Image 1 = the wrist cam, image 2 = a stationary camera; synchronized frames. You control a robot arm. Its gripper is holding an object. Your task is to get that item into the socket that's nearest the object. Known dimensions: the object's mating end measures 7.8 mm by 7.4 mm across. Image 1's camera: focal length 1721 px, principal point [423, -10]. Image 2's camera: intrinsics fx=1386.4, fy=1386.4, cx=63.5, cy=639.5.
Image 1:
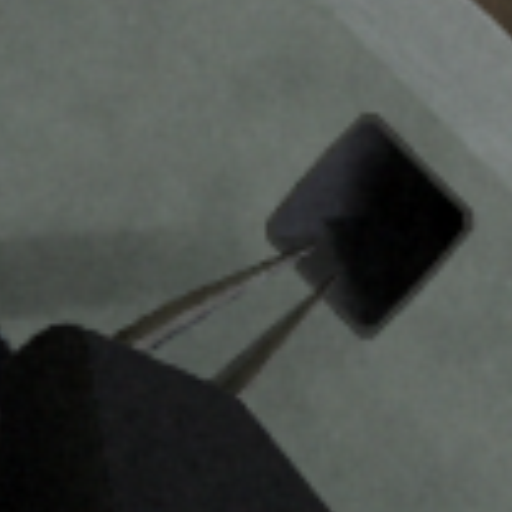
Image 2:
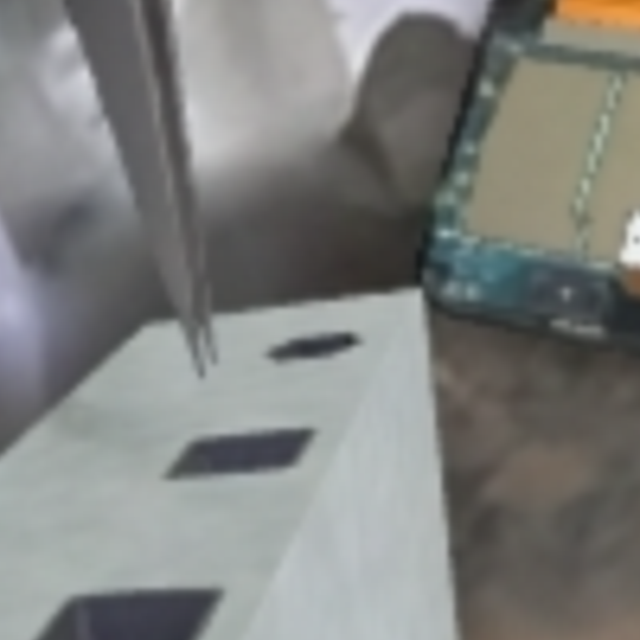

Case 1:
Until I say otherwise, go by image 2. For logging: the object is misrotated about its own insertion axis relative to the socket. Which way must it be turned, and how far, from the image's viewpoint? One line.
counterclockwise 13 degrees

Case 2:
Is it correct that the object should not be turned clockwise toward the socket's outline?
Yes

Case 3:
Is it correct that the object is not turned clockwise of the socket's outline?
No

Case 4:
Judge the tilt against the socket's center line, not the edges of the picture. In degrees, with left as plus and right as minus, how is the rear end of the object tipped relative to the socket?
+4°

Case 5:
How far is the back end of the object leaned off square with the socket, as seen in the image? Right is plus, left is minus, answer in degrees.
-4°

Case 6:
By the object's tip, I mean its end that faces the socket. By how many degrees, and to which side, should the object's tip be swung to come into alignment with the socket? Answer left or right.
4 degrees, left

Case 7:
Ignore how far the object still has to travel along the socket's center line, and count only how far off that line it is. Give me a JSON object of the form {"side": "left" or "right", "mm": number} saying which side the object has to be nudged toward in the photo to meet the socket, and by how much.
{"side": "right", "mm": 2.1}

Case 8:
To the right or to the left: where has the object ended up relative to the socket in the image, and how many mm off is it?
To the left, 2.1 mm

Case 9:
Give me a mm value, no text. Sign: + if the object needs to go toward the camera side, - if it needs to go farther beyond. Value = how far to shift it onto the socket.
-1.3

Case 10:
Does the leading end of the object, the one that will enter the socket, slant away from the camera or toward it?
away
